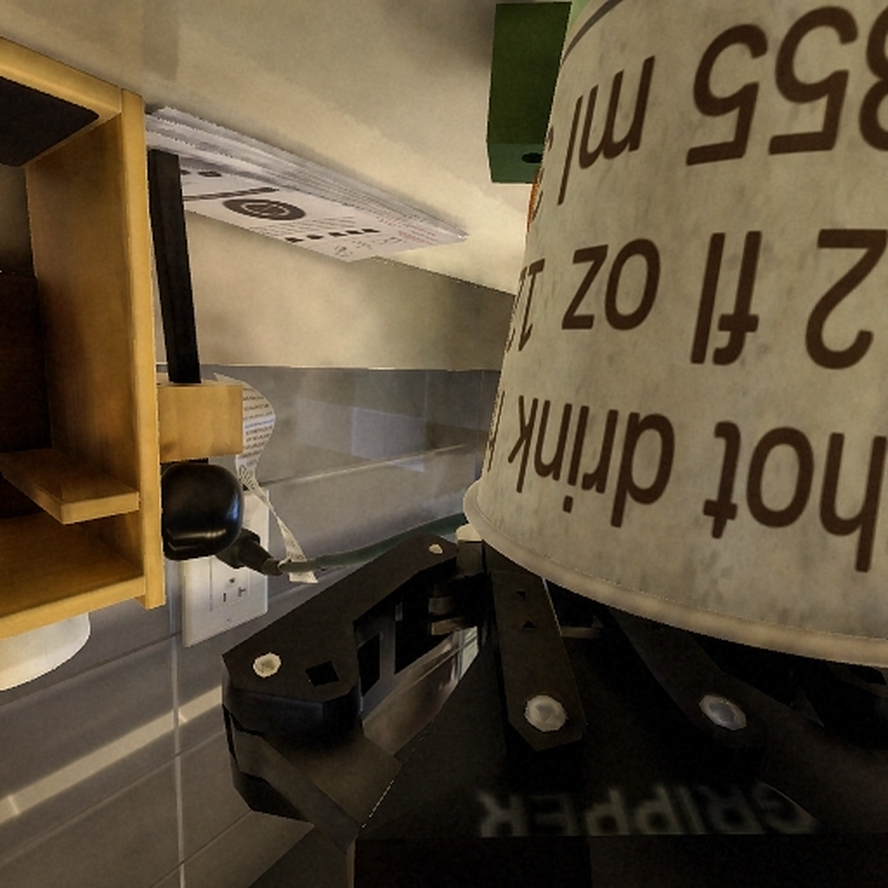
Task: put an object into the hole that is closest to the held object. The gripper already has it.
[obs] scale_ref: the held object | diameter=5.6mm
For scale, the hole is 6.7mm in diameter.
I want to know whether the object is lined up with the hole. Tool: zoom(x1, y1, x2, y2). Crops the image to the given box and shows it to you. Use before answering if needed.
zoom(450, 90, 630, 270)
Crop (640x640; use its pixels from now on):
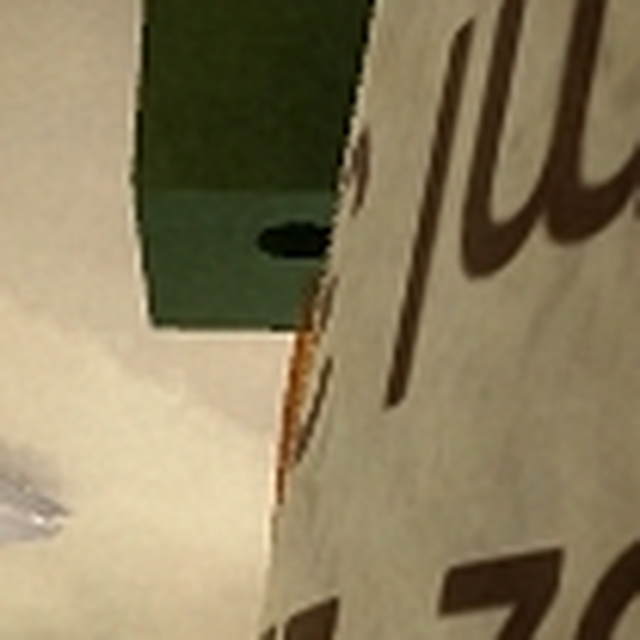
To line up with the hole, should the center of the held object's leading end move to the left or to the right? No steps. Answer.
left
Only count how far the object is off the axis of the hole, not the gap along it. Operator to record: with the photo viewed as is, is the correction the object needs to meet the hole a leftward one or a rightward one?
Leftward
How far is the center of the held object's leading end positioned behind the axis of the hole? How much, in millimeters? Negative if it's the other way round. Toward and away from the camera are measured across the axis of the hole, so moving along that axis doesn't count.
1.8
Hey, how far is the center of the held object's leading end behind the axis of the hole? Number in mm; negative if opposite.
1.8
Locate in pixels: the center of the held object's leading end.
[330, 274]
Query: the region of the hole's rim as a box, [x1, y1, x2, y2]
[254, 223, 343, 259]
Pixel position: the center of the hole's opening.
[299, 241]
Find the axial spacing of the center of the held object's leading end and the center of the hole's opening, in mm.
1.6
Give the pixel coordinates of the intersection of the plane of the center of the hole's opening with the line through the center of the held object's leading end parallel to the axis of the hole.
[332, 251]
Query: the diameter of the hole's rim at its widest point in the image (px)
89
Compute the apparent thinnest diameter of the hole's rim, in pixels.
36
